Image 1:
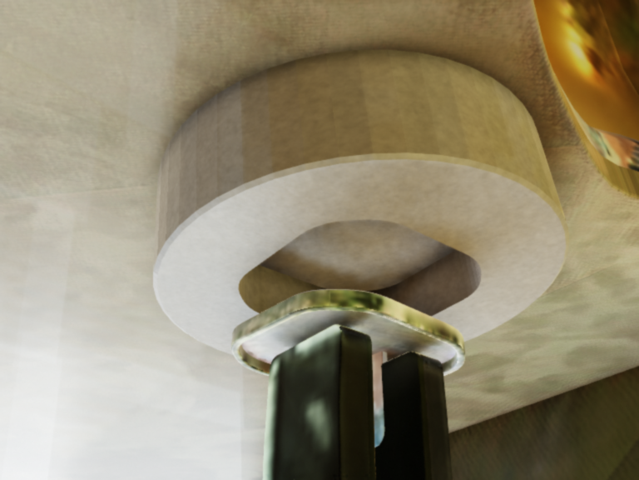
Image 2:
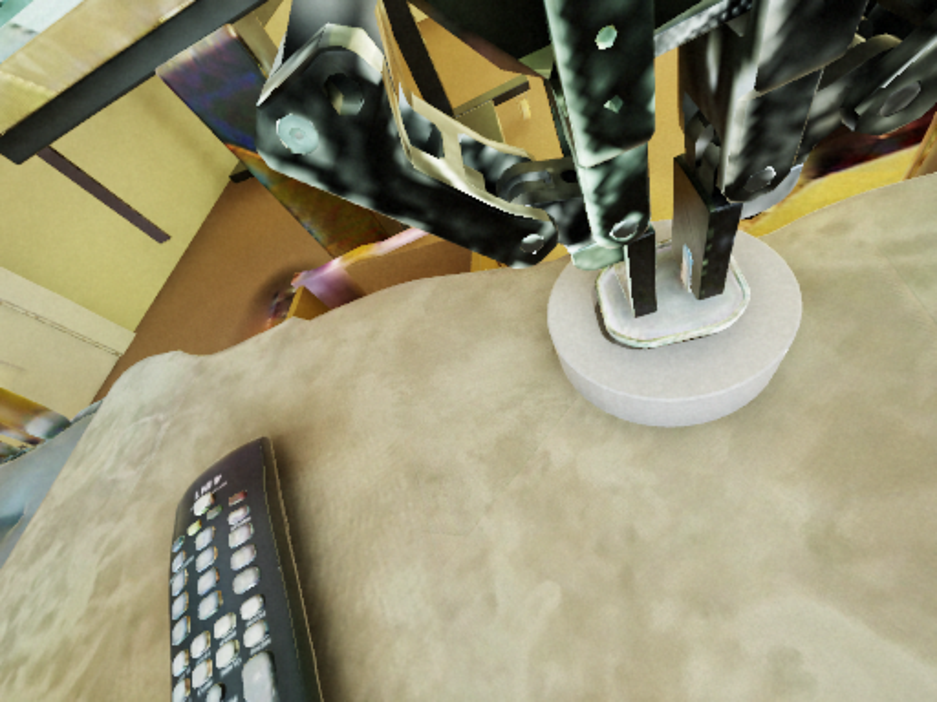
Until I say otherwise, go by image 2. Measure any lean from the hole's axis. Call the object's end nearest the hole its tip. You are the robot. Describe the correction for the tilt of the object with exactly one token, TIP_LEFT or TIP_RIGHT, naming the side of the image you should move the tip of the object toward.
TIP_LEFT

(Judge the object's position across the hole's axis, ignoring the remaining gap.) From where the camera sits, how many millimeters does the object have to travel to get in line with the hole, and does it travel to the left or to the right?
2.0 mm, to the left

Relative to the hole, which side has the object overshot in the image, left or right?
Right

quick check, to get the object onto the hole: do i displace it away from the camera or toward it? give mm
away from the camera, 4.9 mm

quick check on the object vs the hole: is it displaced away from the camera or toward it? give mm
toward the camera, 4.9 mm

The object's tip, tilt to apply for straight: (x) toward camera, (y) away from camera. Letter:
x

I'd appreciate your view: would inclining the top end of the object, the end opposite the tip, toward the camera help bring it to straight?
No
